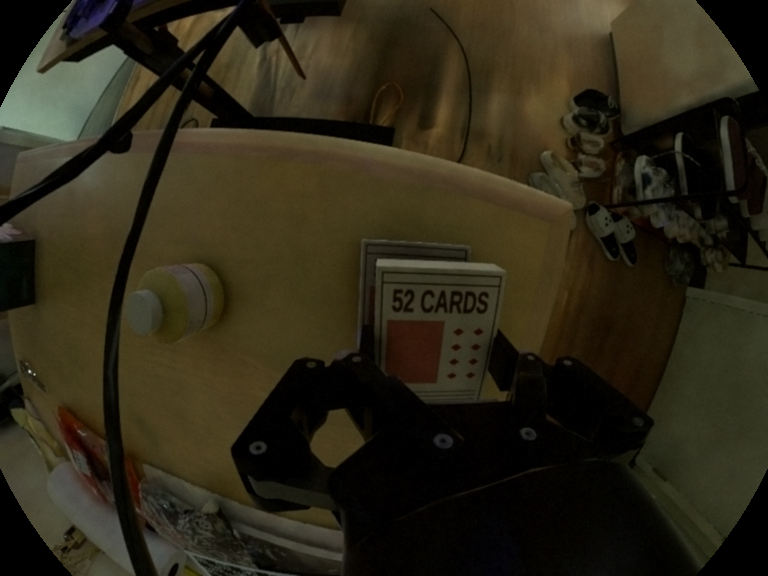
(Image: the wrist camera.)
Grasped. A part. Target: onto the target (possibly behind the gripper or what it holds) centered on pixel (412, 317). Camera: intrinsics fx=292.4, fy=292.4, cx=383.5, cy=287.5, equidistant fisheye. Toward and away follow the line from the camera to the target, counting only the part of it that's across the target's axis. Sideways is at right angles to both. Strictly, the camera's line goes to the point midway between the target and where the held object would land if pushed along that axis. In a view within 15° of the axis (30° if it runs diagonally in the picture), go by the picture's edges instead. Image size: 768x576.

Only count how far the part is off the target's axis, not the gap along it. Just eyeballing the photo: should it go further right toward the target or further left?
It should go further left.
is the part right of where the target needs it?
yes
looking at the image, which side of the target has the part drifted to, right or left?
right
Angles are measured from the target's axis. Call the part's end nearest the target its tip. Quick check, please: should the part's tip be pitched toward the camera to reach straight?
No
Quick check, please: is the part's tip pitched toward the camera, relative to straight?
Yes
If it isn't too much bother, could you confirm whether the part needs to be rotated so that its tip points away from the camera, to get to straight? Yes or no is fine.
Yes
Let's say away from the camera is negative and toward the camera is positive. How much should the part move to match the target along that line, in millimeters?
+12.8 mm
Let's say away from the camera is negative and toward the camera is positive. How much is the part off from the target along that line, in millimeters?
-12.8 mm
